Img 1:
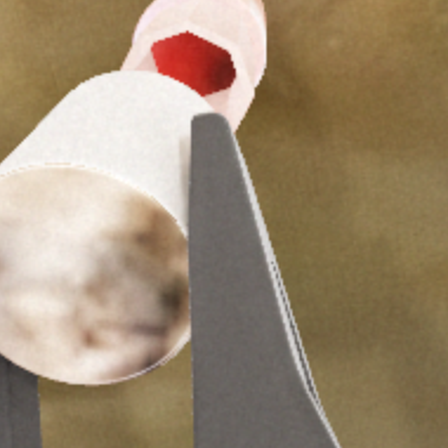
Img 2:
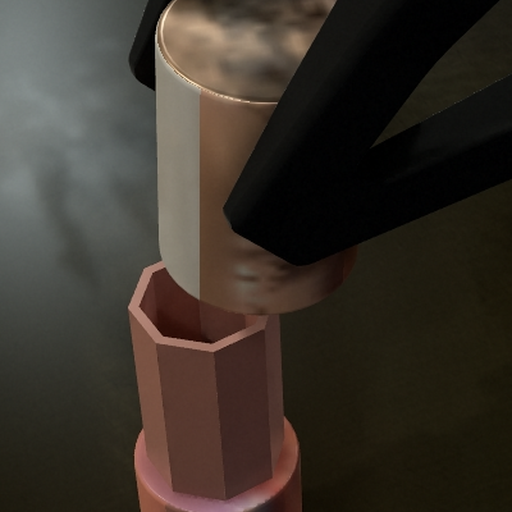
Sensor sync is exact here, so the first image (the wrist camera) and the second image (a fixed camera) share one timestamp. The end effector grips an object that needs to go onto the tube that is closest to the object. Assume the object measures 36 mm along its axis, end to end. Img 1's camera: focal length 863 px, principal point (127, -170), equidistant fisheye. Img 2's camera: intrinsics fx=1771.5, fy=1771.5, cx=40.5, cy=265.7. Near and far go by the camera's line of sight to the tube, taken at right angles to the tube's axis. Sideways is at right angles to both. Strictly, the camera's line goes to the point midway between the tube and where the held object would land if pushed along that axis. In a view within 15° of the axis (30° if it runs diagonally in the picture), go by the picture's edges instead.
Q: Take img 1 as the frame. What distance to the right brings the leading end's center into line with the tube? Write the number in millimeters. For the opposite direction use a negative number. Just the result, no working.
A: 2.0

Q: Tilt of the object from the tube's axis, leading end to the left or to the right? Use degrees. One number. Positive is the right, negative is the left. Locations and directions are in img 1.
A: 1

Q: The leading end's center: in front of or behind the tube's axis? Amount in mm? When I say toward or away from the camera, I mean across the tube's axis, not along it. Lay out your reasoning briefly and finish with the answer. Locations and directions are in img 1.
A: Img 1: leading end at (137, 160), tube at (183, 89)
Img 2: leading end at (257, 245), tube at (202, 297)
Let g be the gap along the axis, d the offset away from img 1's camera, and s the offset to the right in img 1
s ≈ -2.0 mm
In img 1 it looks 11.3 mm out along the axis: 0.23 g + 0.97 d + 0.03 s = 11.3
In img 2 it looks 6.2 mm out along the axis: 0.71 g - 0.18 d + 0.68 s = 6.2
Solving: g = 12.8 mm, d = 8.7 mm
=> 8.7 mm behind

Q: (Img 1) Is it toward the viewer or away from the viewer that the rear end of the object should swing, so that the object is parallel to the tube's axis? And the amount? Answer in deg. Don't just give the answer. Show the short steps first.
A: If it were straight, the object would be seen about 19° from end-on
It's seen about 23° from end-on
Its rear end leans 23 - 19 = 4° away from the viewer, so its leading end points toward the viewer
=> 4 degrees toward
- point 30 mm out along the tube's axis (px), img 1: (161, 145)
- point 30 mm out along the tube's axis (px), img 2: (187, 130)
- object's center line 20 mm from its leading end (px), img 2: (262, 131)
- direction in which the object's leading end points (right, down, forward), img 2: [0.06, 0.70, 0.71]
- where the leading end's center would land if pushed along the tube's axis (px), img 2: (261, 314)
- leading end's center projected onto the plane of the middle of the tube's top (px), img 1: (148, 135)

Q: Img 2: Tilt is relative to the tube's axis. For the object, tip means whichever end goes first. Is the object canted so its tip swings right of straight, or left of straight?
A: Left

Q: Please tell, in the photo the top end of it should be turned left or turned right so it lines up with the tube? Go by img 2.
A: left

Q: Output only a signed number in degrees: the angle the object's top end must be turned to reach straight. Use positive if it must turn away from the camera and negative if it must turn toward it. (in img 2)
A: 2
